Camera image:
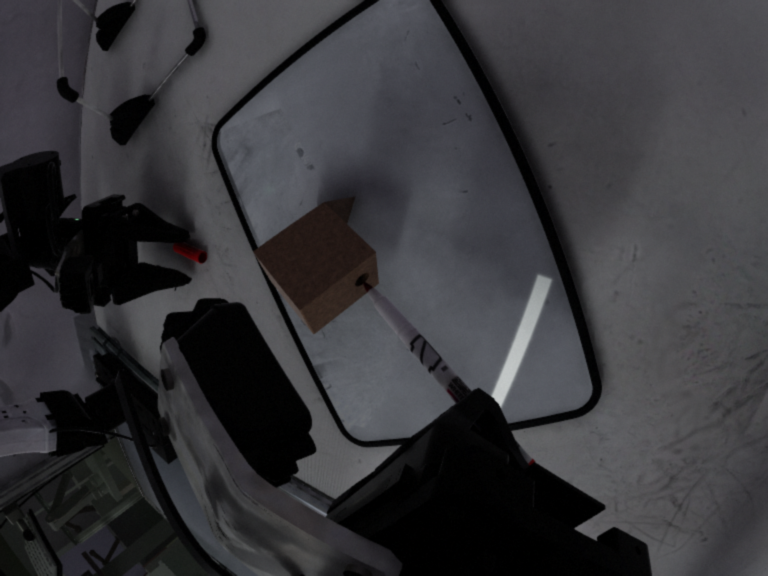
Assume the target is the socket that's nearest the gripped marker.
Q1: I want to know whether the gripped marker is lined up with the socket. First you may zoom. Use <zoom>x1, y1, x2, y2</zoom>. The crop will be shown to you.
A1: <zoom>320, 250, 420, 350</zoom>
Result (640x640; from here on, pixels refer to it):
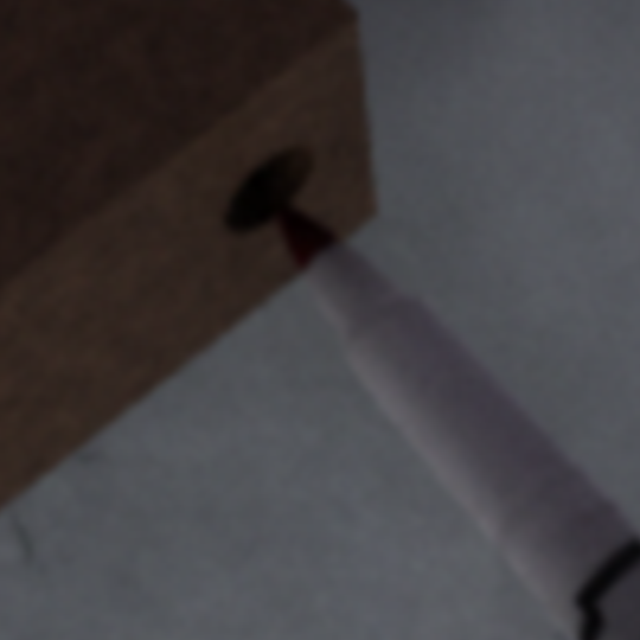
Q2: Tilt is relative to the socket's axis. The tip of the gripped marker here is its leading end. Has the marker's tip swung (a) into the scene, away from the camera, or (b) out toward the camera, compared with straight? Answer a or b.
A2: a
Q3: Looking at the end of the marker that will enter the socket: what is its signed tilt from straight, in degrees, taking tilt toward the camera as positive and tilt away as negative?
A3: -5°
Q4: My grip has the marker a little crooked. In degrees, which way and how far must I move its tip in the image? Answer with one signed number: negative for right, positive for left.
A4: 3°
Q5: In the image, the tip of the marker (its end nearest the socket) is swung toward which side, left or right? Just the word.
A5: right
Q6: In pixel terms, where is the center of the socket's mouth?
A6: (269, 190)
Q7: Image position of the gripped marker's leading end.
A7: (283, 212)
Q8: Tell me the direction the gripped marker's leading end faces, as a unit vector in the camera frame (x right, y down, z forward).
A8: [-0.60, -0.67, 0.45]
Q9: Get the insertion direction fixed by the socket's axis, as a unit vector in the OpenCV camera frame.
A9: [-0.66, -0.66, 0.36]
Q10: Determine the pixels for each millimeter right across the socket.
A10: 12.0
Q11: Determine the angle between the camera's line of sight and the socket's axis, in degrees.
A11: 65°
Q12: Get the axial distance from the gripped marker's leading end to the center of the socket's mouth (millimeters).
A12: 2 mm
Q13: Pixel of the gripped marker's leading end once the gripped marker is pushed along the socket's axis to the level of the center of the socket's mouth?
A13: (267, 195)
